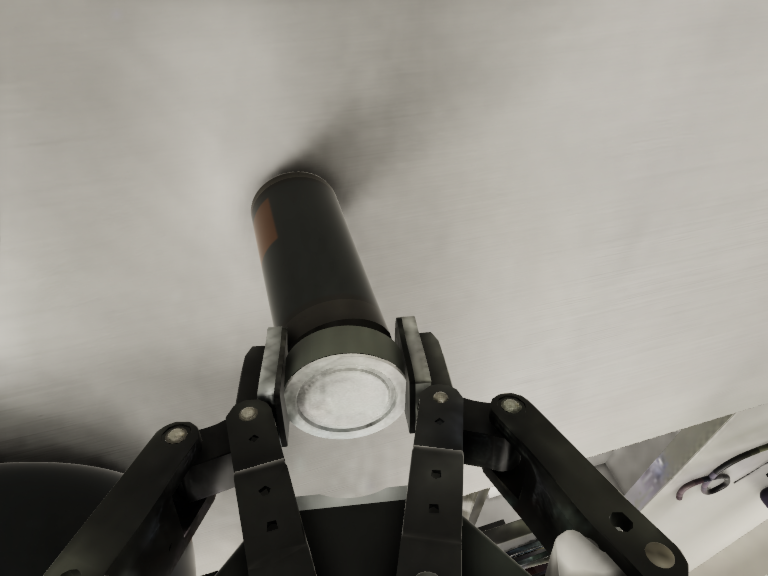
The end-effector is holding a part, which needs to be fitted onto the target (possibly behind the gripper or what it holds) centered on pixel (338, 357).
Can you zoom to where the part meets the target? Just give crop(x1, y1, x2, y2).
crop(240, 250, 470, 480)
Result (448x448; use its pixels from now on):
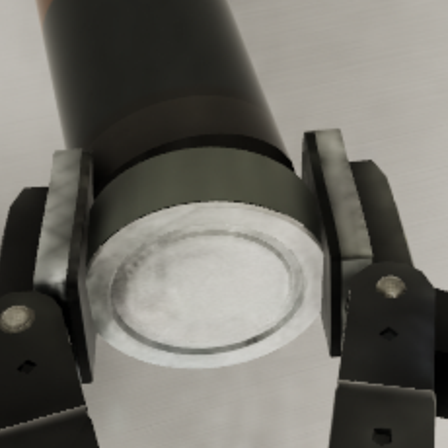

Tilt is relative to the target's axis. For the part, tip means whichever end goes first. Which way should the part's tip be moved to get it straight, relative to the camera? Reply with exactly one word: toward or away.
toward

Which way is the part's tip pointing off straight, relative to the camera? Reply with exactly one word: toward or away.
away

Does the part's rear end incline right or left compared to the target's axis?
Left

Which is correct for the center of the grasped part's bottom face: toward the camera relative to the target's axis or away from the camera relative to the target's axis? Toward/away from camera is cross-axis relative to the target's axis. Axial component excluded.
Toward

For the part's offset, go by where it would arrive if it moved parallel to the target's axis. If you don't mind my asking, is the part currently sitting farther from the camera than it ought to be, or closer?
closer

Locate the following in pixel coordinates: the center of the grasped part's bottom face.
x=203, y=234

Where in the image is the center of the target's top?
x=192, y=208

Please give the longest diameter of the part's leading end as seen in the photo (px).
236

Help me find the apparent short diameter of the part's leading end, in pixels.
161

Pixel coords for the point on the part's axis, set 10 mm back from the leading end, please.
x=207, y=279

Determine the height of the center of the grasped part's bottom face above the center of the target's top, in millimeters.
10.3

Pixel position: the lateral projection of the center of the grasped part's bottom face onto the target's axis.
x=205, y=254

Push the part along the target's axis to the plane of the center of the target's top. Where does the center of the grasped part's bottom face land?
x=189, y=187
